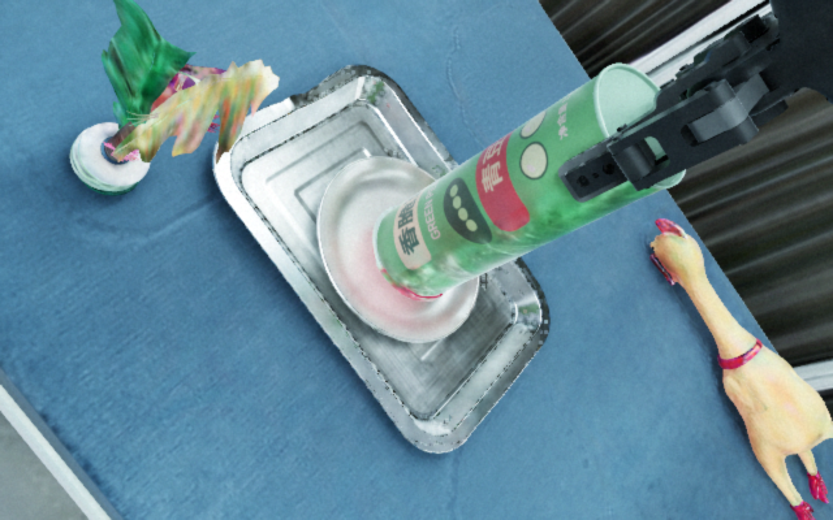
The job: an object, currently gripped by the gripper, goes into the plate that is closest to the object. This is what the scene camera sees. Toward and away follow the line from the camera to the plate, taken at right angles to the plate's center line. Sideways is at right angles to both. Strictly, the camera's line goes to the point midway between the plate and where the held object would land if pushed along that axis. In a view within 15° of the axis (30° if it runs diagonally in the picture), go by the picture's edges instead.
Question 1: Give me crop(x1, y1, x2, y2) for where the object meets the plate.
crop(320, 50, 660, 390)
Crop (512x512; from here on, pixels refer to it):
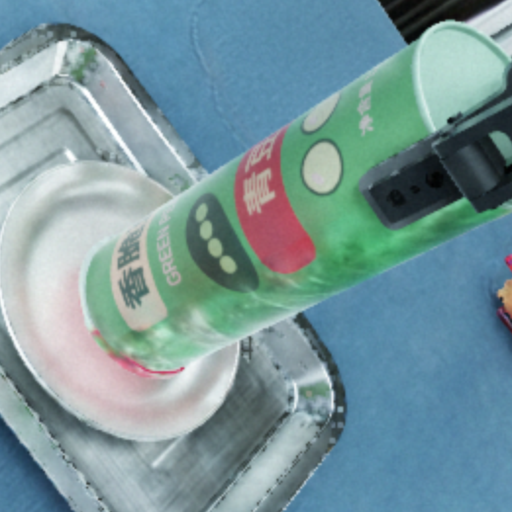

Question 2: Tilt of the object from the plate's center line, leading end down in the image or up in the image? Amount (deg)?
0°

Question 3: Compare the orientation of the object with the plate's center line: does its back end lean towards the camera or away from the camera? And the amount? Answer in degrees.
0°

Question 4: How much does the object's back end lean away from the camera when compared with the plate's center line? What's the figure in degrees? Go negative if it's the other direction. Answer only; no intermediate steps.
0

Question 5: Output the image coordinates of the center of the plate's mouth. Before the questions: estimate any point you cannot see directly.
(127, 295)

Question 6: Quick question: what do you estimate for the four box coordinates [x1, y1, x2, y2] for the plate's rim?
[0, 164, 237, 433]

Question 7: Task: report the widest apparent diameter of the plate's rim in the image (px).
287 px

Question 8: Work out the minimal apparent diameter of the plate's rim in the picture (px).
214 px

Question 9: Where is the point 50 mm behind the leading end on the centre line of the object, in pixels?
(208, 268)

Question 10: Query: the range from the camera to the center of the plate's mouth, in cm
54.6 cm

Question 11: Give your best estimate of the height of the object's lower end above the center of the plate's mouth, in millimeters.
3.4 mm

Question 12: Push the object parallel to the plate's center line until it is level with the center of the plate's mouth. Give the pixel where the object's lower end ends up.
(136, 308)

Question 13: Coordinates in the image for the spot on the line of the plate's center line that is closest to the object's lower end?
(131, 292)

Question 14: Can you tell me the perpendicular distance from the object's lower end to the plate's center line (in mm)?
7.6 mm
